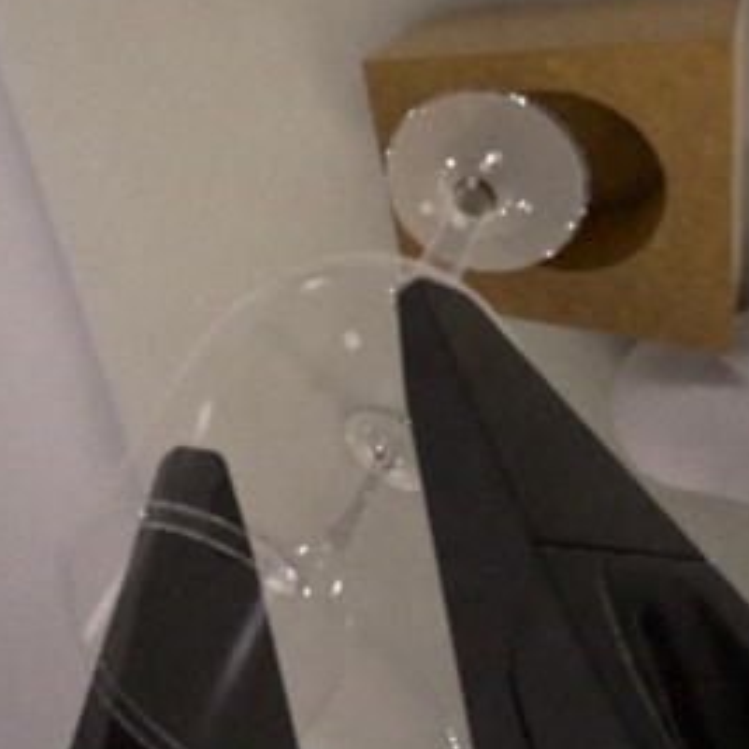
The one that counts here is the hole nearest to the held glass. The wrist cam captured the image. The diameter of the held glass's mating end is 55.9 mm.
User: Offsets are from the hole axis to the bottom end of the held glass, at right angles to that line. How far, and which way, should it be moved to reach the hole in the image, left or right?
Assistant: 16.6 mm right

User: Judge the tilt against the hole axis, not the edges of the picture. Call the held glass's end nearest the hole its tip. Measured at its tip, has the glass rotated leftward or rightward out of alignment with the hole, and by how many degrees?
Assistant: Leftward, 6°

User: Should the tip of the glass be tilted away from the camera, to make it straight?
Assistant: No
